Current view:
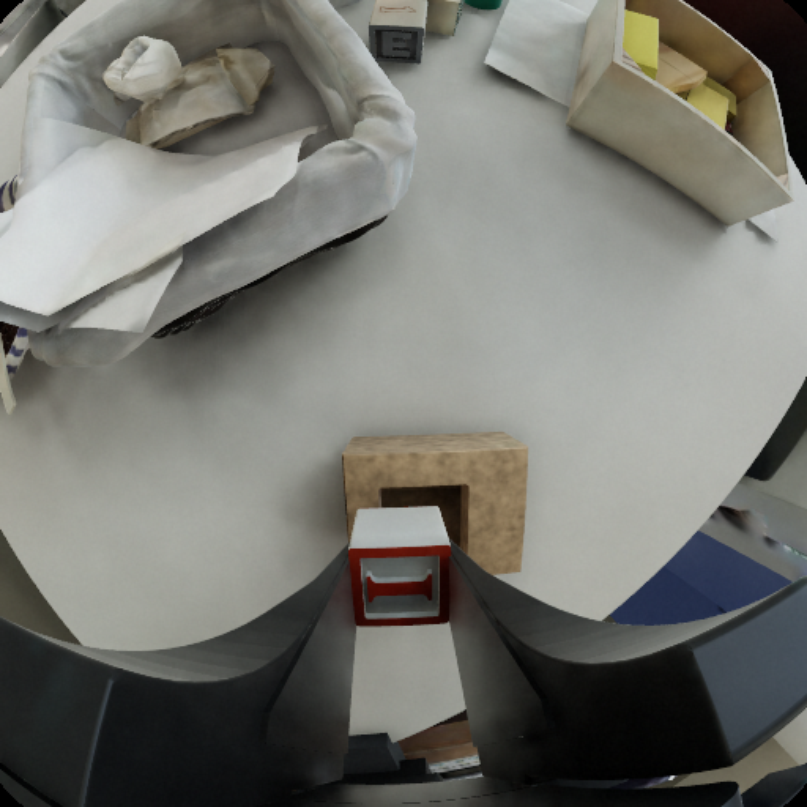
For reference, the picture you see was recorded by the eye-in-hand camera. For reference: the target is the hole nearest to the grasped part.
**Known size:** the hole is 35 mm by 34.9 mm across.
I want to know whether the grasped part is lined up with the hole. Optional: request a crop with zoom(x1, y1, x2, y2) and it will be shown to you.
zoom(280, 440, 510, 670)
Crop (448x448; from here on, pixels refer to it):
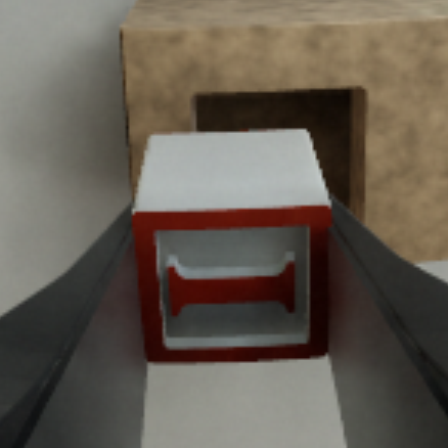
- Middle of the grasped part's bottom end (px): (230, 202)
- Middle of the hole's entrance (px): (280, 171)
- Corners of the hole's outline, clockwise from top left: (190, 93), (366, 86), (363, 240), (198, 248)
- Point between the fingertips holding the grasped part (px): (224, 211)
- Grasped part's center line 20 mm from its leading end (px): (233, 256)
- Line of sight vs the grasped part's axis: 27.5°
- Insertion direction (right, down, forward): [-0.02, -0.09, 1.00]
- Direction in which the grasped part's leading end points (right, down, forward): [-0.03, -0.11, 0.99]
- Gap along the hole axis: 10.2 mm
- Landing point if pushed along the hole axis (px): (230, 180)

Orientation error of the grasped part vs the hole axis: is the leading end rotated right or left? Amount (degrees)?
0.6° left

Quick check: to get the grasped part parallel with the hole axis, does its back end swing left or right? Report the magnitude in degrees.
0.6° left

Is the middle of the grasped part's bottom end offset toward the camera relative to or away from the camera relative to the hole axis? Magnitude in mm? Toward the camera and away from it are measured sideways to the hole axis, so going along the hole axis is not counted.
1.0 mm away

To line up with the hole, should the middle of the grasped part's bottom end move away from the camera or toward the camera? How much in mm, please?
1.0 mm toward

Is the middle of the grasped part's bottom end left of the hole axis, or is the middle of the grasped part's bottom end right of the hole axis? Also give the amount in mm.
10.3 mm left

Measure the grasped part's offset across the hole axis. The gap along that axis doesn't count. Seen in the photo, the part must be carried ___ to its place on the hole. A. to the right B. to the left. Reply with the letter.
A
